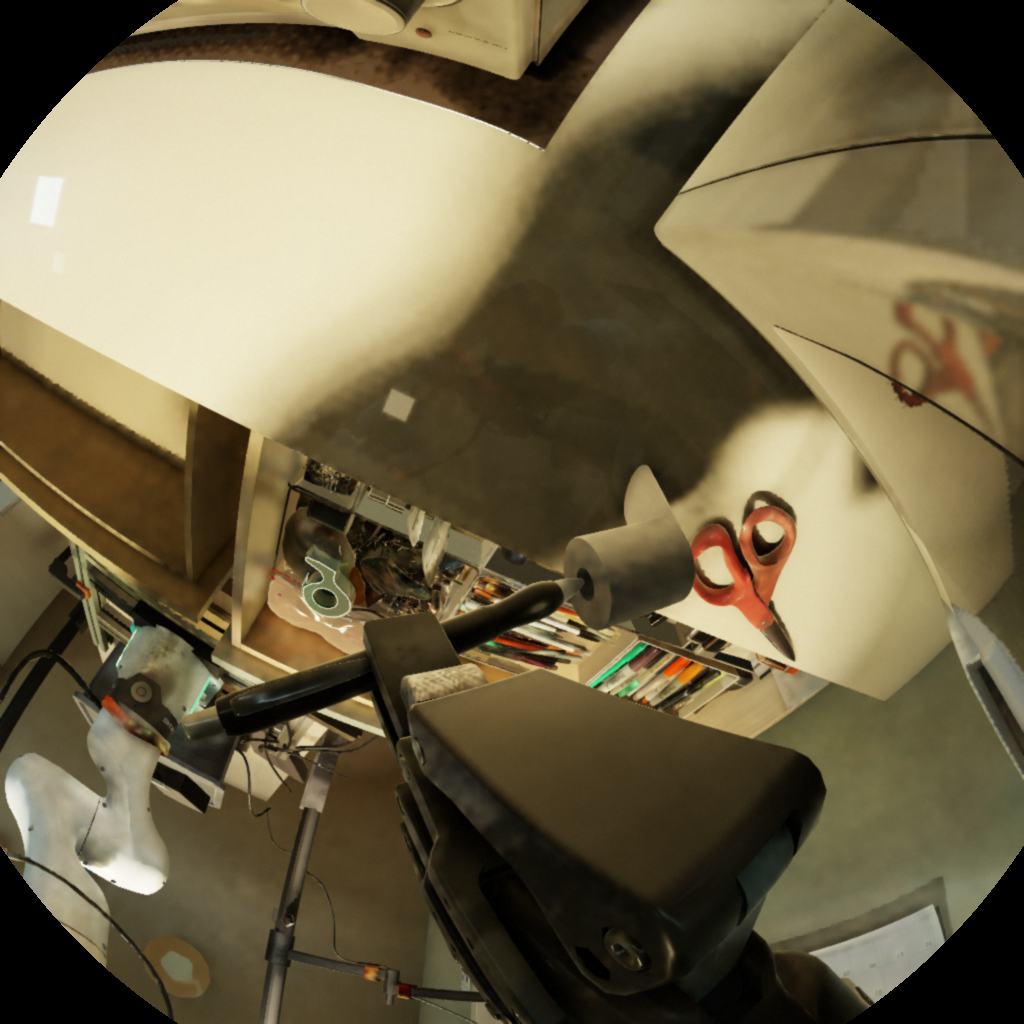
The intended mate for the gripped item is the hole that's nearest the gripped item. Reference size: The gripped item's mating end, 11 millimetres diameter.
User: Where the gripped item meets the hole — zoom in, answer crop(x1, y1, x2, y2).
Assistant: crop(480, 530, 620, 670)
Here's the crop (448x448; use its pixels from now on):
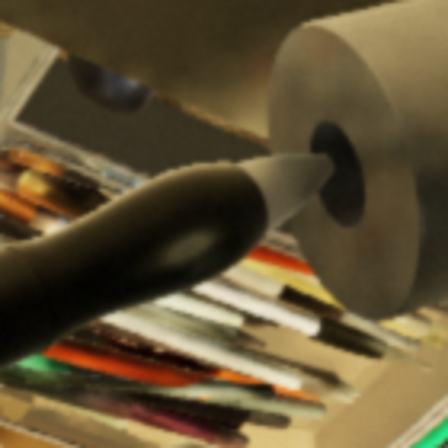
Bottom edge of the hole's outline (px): (350, 228)
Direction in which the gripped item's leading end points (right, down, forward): [0.76, -0.18, 0.63]

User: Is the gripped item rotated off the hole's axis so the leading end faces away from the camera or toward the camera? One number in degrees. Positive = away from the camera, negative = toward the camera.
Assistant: 19
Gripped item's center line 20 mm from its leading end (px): (214, 215)
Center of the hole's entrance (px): (336, 174)

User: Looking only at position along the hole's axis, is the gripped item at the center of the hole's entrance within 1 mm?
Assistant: Yes
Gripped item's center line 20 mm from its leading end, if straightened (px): (180, 203)
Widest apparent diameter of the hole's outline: 110 px
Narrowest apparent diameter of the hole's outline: 49 px

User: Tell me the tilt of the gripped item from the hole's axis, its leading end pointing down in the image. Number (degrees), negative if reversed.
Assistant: -7

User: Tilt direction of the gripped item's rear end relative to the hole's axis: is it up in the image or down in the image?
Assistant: Down
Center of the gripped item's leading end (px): (327, 163)
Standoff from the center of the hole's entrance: 0.6 mm
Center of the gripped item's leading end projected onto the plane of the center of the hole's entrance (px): (332, 162)
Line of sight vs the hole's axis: 64 degrees
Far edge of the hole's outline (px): (314, 180)
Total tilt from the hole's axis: 21 degrees
